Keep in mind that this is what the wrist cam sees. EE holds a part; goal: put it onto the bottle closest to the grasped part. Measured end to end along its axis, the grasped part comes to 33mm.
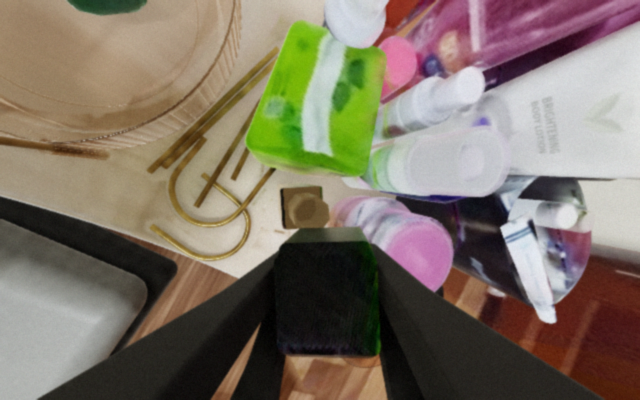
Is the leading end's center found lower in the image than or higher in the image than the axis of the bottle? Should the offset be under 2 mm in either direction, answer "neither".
lower
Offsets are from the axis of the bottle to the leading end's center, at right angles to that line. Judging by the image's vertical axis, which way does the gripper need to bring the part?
Up
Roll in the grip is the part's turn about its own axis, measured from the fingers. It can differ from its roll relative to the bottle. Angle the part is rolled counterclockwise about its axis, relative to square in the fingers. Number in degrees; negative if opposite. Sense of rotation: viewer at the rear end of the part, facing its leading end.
-1
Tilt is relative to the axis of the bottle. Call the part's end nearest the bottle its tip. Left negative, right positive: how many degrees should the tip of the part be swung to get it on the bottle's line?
-20°
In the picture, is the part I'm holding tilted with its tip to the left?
No
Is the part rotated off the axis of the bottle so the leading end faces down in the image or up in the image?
down
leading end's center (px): [330, 263]
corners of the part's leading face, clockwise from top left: [296, 228], [361, 226], [364, 300], [299, 300]
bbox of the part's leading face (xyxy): [296, 226, 364, 300]
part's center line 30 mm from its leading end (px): [326, 298]
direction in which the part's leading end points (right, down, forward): [0.09, 0.00, 1.00]
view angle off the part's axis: 18 deg
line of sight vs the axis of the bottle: 16 deg
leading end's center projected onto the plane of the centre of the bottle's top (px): [310, 237]
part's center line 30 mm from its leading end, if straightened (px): [363, 307]
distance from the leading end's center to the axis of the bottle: 0.014 m
